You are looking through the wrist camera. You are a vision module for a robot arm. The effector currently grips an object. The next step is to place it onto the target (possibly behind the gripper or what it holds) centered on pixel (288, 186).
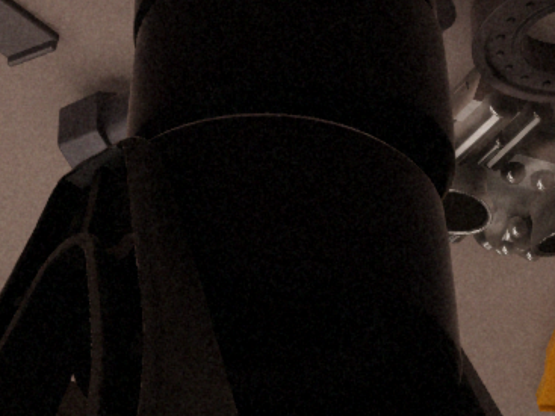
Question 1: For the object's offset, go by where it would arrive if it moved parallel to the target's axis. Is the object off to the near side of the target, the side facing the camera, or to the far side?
near

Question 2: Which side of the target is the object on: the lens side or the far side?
the lens side

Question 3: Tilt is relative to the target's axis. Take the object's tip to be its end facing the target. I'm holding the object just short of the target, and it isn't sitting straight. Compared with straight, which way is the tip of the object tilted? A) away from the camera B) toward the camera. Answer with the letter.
A

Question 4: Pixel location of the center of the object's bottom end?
(265,218)

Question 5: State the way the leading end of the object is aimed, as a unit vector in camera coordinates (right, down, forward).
[0.06, -0.76, 0.64]

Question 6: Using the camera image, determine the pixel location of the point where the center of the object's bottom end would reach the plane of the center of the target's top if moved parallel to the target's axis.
(266,169)

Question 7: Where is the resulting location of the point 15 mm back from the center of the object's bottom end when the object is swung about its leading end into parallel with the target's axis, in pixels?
(264,326)

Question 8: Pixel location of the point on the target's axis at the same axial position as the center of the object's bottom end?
(288,235)
